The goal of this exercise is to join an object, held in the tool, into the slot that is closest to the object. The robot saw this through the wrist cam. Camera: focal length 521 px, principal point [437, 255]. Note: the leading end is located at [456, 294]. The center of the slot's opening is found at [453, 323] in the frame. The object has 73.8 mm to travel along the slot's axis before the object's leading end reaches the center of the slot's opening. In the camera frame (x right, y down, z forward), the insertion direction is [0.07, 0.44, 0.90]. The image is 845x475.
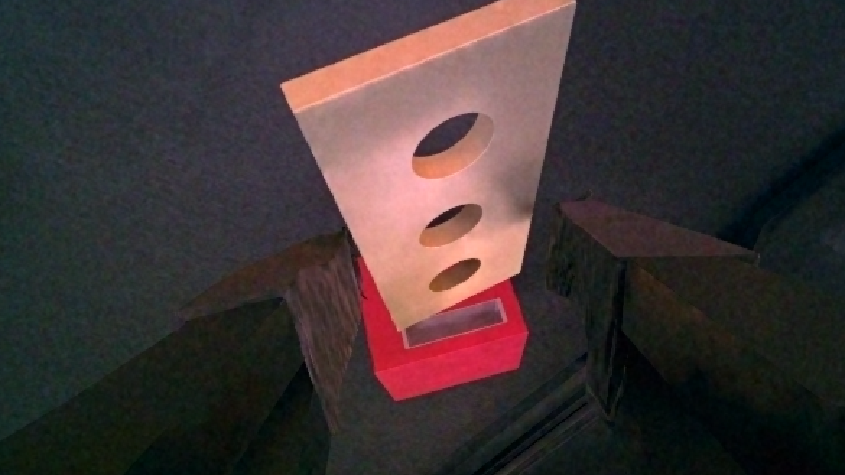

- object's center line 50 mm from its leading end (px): [445, 162]
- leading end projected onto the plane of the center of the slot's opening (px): [464, 372]
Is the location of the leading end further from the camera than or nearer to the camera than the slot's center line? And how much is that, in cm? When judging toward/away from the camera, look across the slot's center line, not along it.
nearer, 1.84 cm
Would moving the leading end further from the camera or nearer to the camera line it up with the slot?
further
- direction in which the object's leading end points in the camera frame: [0.06, 0.42, 0.91]
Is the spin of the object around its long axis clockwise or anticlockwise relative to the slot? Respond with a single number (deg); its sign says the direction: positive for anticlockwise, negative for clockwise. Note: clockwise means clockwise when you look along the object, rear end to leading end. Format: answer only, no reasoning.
12
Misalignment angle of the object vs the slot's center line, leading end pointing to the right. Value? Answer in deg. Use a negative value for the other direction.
-1
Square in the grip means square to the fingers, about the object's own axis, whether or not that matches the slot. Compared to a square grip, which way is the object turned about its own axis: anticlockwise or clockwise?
anticlockwise
